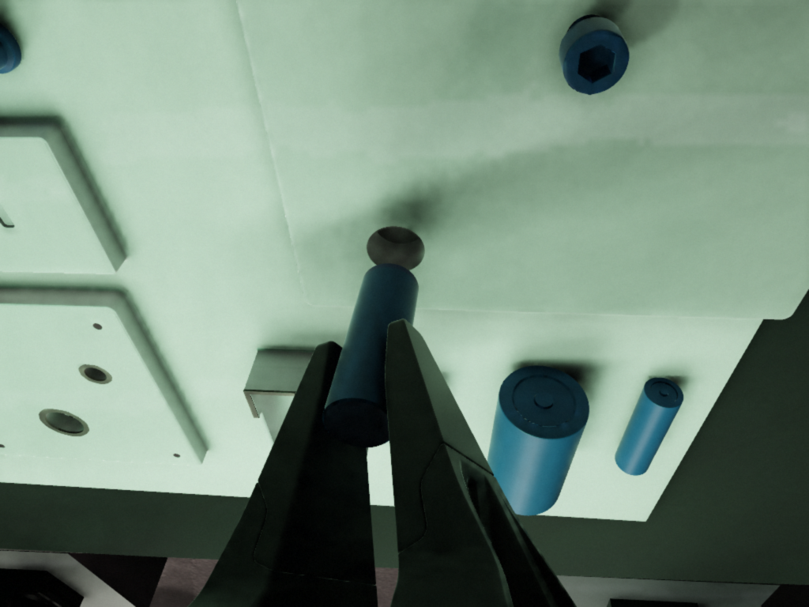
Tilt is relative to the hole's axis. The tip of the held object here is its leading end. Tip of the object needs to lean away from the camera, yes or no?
No
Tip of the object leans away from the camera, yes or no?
Yes
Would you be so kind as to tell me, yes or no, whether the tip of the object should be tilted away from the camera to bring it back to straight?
No
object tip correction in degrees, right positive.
-3
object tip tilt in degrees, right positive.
3
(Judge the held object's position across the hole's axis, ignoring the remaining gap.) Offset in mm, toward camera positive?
-1.8 mm
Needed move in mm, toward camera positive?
1.8 mm
